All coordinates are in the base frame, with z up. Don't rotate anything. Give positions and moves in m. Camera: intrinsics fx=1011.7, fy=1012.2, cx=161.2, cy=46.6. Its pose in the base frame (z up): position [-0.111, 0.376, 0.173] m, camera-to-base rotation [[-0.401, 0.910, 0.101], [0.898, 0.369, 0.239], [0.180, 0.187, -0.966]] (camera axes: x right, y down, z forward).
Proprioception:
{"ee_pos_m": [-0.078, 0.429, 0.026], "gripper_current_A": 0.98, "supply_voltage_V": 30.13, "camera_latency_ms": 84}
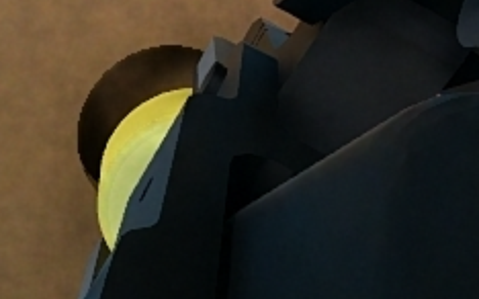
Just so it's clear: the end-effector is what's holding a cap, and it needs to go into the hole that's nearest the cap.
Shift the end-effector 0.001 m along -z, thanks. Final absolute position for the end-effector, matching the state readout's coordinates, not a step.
[-0.078, 0.429, 0.025]
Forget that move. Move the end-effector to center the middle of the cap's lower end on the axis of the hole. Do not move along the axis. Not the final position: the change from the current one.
[-0.002, -0.003, 0.000]
